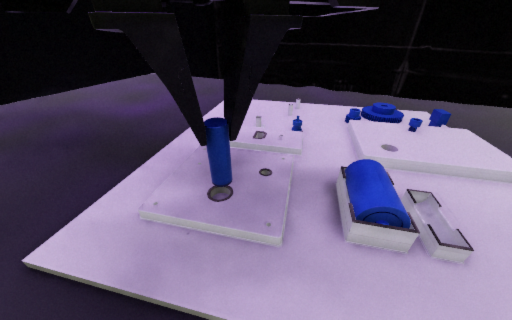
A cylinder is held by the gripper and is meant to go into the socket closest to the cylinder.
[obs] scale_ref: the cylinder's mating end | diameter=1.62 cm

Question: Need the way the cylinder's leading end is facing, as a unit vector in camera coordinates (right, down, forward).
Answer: [0.00, 0.82, 0.57]
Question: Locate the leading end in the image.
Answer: (222, 180)
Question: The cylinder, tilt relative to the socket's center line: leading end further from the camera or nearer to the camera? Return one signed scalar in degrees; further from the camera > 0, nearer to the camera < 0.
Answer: +3
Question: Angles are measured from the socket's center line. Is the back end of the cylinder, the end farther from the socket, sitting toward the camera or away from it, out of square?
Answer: Toward the camera
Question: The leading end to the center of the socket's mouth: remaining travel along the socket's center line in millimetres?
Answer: 15.3 mm
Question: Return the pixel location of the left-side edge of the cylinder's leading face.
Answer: (211, 181)
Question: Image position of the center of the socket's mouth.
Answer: (220, 192)
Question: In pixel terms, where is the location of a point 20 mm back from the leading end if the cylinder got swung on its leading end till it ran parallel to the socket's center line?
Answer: (220, 159)
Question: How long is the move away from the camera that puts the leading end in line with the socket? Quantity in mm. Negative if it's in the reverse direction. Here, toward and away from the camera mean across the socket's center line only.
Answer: +3.9
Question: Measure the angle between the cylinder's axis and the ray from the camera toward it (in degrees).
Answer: 50°
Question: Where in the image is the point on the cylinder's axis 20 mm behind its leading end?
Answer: (219, 159)
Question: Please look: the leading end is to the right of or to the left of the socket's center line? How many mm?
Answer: Right, 2.7 mm
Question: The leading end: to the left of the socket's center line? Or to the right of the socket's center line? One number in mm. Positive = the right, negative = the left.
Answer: +2.7
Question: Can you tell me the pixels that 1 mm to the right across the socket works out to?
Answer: 1.2
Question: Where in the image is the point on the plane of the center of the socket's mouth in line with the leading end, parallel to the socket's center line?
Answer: (223, 195)
